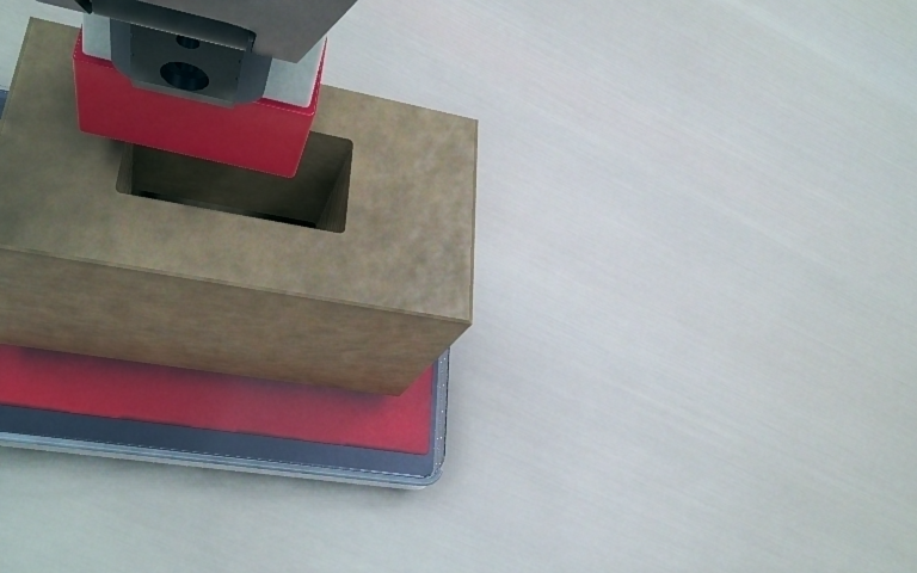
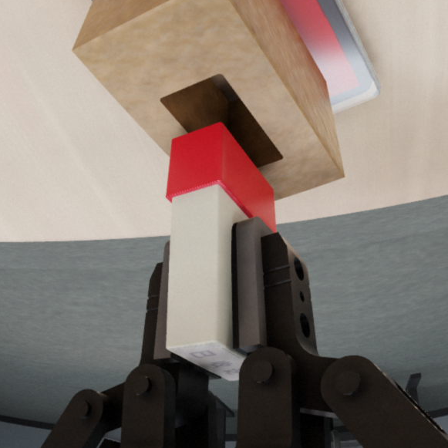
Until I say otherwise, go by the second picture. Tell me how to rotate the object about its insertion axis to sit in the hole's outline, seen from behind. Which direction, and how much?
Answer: Counterclockwise, 2 degrees

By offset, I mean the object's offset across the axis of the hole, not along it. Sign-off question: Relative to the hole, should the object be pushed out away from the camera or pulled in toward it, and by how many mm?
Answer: In toward the camera, 10 mm

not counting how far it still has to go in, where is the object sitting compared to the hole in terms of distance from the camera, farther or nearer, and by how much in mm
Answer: farther, 10 mm
